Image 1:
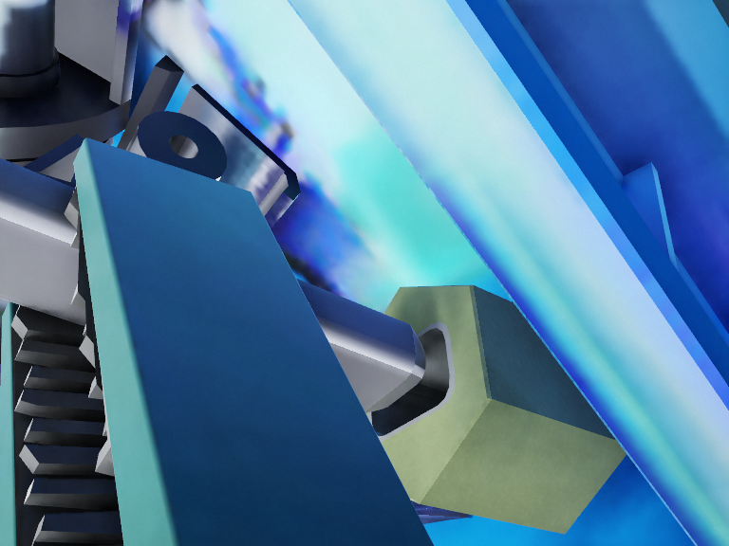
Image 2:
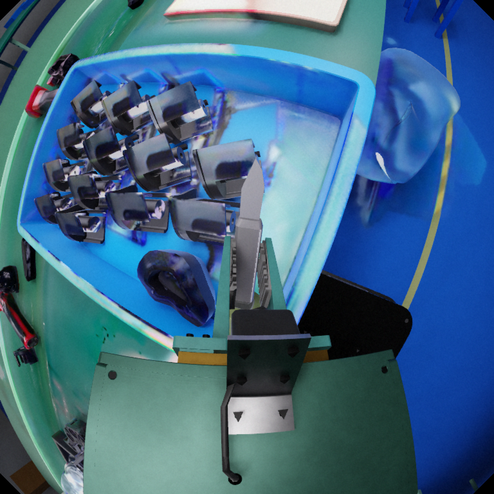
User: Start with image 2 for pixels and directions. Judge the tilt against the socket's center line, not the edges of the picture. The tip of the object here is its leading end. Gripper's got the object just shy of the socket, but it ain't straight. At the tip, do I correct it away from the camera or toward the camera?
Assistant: Away

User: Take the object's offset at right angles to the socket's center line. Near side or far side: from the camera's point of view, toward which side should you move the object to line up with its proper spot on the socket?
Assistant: Far side

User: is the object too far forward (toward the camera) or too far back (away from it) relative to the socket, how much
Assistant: too far forward, 0.7 mm

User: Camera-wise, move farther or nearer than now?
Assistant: Farther

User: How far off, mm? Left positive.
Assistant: -1.7 mm

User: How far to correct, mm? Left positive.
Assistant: 1.7 mm

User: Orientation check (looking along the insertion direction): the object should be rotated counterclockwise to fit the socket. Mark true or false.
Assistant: False
